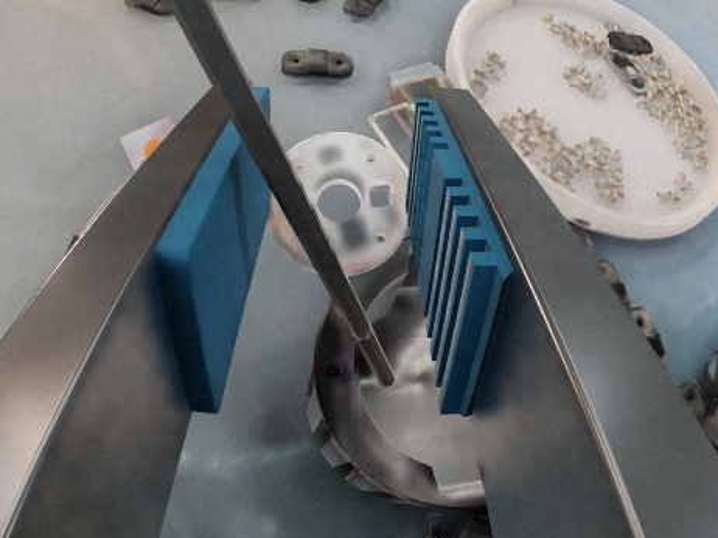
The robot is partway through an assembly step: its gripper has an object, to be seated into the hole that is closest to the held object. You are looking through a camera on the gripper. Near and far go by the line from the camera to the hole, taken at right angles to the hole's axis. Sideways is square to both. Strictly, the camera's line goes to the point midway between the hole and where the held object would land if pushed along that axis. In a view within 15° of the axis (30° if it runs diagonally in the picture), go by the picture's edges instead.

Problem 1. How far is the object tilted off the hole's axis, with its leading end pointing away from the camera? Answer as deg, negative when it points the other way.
15

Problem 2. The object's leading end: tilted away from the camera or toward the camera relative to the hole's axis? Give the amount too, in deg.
Away, 15°

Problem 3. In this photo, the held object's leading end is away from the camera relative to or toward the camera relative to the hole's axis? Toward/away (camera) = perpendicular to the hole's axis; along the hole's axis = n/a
Away

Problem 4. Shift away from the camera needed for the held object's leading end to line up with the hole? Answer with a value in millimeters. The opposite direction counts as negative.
-13.0

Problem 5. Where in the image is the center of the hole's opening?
[465, 361]

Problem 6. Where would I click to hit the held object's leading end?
[338, 204]

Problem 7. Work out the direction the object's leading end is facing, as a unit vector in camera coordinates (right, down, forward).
[-0.04, 0.37, 0.93]

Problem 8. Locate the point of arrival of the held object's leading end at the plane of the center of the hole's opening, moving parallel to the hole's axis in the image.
[336, 217]

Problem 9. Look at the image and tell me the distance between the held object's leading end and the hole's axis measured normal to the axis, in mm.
34.7 mm
